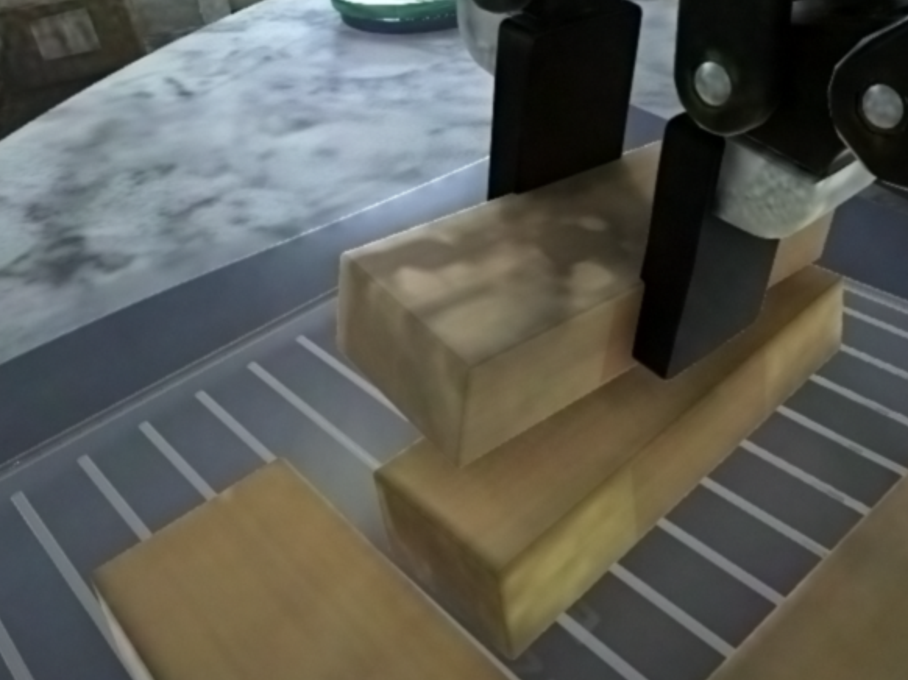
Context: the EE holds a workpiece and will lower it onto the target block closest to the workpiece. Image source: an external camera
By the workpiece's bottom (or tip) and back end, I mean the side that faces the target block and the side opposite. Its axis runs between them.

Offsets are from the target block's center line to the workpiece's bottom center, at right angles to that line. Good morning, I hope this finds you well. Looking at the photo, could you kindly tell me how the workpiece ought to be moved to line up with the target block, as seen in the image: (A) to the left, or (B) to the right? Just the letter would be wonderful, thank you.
B

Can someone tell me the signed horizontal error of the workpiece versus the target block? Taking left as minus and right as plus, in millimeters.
-2.9 mm

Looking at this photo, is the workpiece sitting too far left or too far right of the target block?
It's sitting too far left.

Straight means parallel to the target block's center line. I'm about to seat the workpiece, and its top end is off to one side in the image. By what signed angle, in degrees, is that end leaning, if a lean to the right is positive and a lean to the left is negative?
13°

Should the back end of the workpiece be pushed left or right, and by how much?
Left, 13°

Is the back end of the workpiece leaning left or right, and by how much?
Right, 13°

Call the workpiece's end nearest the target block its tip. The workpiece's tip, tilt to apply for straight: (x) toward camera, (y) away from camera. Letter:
x

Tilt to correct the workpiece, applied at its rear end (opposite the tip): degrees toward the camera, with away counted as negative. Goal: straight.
-2°

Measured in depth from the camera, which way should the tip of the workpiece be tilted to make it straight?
Toward the camera

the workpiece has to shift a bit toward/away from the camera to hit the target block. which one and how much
toward, 3.3 mm

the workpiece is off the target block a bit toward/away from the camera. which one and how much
away, 3.3 mm
